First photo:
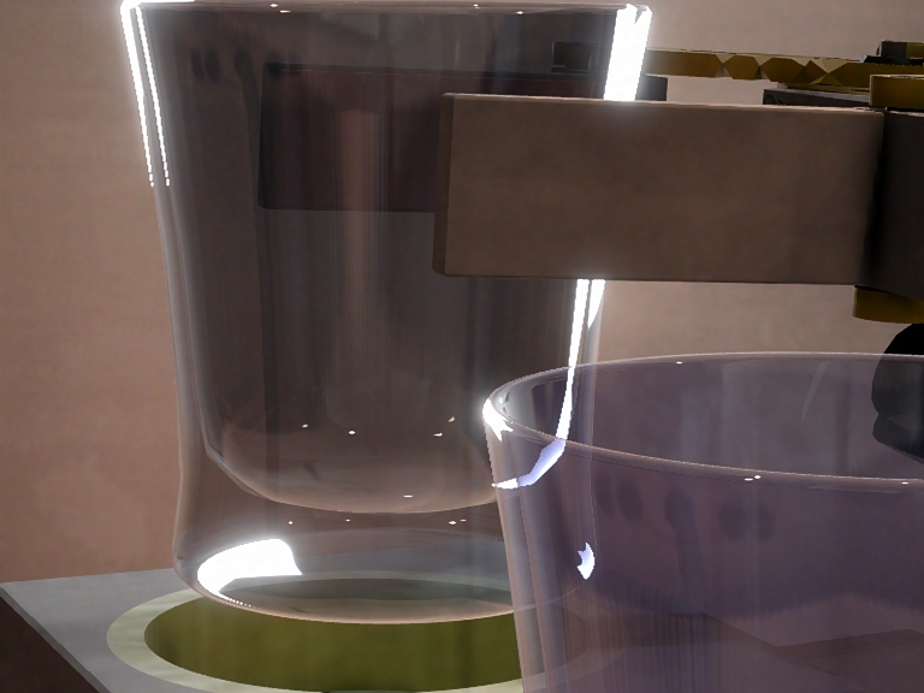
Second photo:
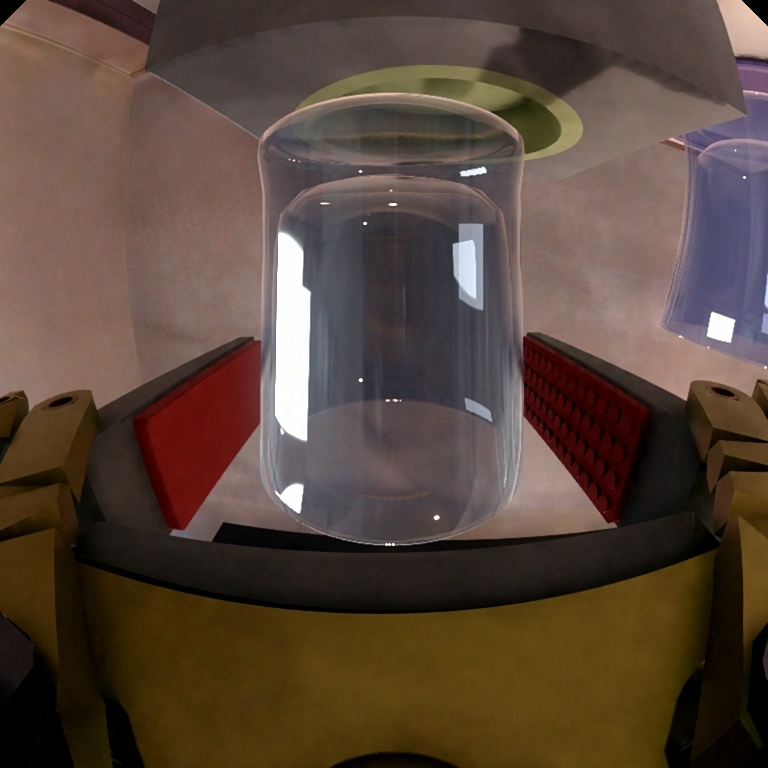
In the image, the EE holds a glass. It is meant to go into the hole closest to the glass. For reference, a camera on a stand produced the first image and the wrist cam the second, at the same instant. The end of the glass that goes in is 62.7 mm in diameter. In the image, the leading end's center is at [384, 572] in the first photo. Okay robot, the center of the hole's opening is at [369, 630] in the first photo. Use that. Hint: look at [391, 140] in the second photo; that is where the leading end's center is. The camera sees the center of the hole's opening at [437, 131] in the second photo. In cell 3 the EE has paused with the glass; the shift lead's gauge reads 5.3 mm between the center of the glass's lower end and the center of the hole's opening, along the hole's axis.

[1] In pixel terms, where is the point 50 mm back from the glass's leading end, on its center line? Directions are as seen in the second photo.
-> [391, 337]

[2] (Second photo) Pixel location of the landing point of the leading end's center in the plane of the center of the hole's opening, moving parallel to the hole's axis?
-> [391, 121]

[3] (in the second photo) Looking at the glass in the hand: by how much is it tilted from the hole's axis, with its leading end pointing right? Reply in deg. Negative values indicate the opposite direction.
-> 0

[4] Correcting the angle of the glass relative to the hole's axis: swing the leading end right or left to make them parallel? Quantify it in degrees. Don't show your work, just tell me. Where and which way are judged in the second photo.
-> 0°

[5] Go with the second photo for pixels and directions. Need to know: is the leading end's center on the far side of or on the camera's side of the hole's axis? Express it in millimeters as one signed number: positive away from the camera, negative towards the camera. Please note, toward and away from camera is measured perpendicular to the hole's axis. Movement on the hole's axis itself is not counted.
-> -7.2

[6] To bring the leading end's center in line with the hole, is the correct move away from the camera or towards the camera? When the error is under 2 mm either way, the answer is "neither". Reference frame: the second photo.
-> Away

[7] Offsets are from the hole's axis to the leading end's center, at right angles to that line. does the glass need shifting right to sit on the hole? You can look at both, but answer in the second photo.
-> yes

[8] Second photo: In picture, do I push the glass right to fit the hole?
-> Yes

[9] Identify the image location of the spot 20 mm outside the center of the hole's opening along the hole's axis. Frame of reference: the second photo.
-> [437, 201]

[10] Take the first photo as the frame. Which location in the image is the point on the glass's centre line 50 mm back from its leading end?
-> [386, 237]

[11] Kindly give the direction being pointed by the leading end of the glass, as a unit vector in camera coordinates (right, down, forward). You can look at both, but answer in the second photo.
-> [0.00, -0.93, -0.36]

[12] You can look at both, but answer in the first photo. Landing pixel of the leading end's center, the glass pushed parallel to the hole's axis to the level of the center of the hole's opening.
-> [384, 607]

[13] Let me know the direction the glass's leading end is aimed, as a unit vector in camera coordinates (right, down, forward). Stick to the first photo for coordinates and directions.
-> [-0.01, 0.99, 0.15]

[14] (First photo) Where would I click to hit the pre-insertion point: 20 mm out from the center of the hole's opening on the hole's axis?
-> [369, 493]

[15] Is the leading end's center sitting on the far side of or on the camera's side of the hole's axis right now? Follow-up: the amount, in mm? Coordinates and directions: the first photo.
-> Far side, 13.3 mm
